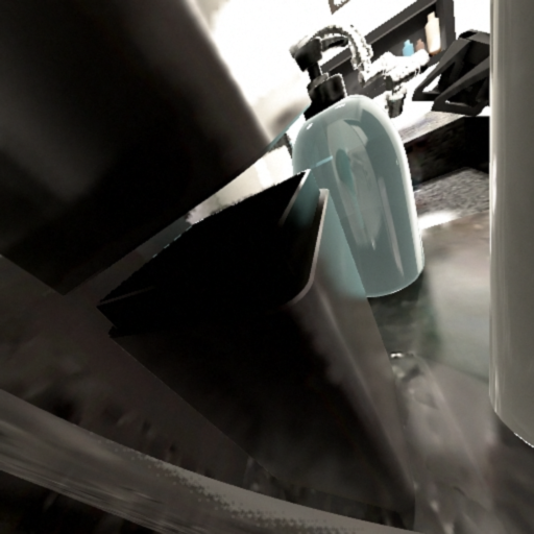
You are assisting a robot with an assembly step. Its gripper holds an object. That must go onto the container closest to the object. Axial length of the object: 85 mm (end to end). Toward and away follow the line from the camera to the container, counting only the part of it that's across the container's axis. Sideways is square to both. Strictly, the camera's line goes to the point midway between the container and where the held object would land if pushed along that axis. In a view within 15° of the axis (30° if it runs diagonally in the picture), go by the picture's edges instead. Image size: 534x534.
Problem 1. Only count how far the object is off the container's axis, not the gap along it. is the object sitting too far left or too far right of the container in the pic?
too far right

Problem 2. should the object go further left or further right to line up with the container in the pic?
further left

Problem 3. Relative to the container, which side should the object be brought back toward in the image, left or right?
Left

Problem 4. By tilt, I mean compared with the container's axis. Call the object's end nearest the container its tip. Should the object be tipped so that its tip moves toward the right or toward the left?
Its tip should move toward the left.

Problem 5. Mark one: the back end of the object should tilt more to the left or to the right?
right

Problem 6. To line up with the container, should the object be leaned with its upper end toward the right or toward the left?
Its upper end should be leaned toward the right.

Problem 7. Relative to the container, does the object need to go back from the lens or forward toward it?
Back from the lens, 3.6 mm.

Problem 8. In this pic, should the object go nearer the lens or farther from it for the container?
Farther
